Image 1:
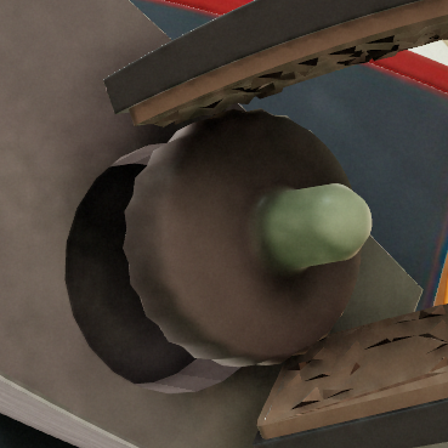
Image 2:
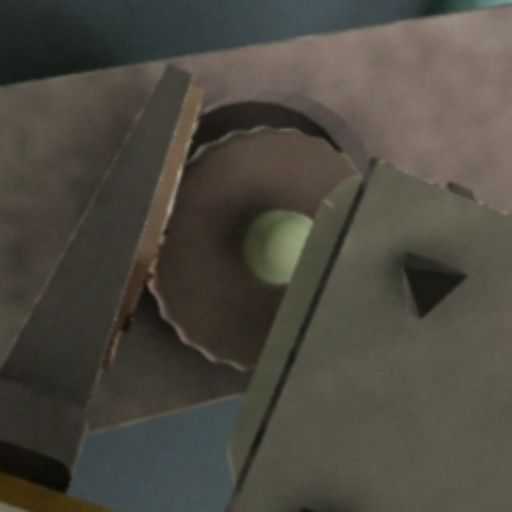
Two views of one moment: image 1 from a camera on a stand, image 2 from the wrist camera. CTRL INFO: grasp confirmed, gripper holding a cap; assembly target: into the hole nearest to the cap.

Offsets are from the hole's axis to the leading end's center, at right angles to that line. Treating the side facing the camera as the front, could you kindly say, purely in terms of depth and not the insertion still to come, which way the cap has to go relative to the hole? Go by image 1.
Toward the front
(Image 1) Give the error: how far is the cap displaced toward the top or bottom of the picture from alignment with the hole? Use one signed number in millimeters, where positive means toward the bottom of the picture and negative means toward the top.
-2.5 mm
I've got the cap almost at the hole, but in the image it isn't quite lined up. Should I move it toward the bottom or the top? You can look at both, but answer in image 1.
bottom
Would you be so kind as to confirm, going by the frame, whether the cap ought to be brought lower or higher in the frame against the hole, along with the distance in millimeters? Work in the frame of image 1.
Lower, 2.5 mm
